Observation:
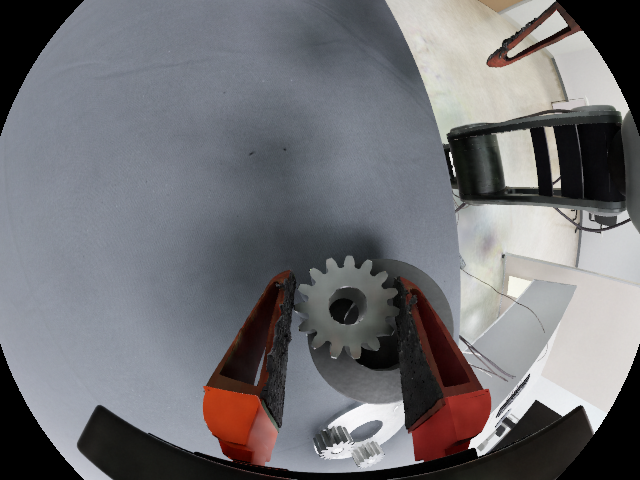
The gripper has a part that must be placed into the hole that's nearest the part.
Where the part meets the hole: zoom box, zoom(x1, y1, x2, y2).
zoom(180, 180, 440, 440)
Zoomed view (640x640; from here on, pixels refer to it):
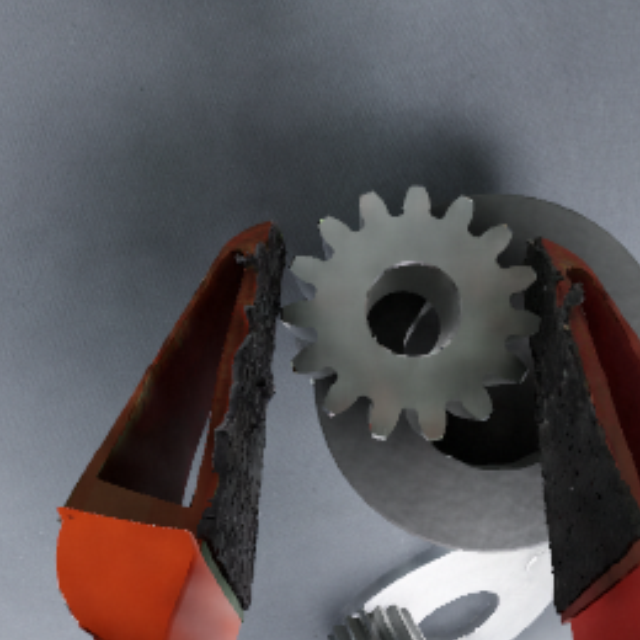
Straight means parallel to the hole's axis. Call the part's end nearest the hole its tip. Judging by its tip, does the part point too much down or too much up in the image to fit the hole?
up
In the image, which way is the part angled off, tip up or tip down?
Tip up
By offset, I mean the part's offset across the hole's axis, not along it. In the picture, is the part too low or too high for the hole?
It's too high in the picture.
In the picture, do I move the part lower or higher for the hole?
Move it lower in the picture.
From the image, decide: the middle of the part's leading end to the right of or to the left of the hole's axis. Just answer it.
left
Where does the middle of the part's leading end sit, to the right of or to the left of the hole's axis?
left
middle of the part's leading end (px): (402, 327)
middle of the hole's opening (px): (504, 367)
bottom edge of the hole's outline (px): (509, 470)
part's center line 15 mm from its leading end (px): (408, 317)
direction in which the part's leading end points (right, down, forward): [0.03, 0.42, 0.91]
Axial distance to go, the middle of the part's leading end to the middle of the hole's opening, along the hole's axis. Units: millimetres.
Hard to tell when looking along the axis: roughly 2 to 15 mm. A look from the side would settle it.
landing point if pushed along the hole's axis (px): (402, 331)
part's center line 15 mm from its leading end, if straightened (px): (404, 313)
